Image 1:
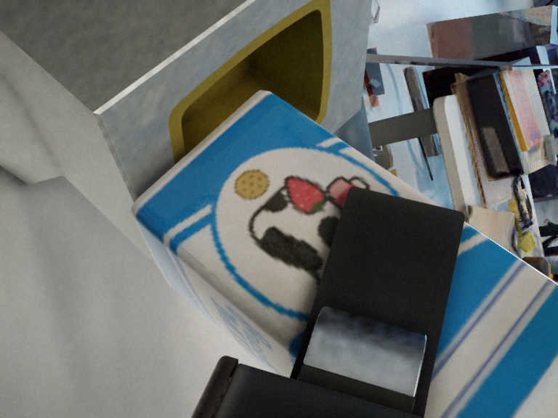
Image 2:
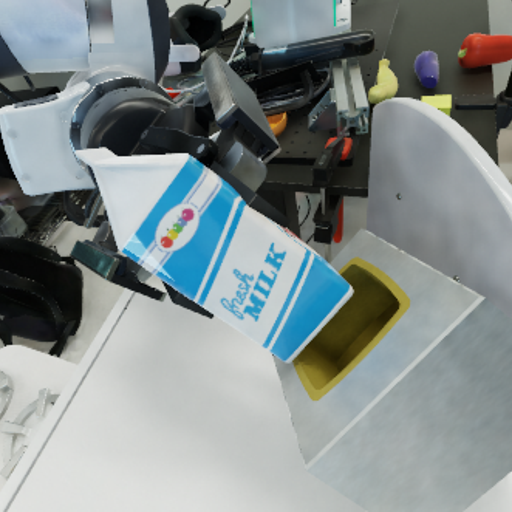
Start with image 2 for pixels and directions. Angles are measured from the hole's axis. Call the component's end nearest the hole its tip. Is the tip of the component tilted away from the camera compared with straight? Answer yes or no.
yes
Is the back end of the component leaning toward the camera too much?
Yes
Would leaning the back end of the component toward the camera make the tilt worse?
Yes
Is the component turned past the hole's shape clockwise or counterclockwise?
counterclockwise
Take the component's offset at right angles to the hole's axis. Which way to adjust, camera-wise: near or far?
Near.
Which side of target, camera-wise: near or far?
Far.
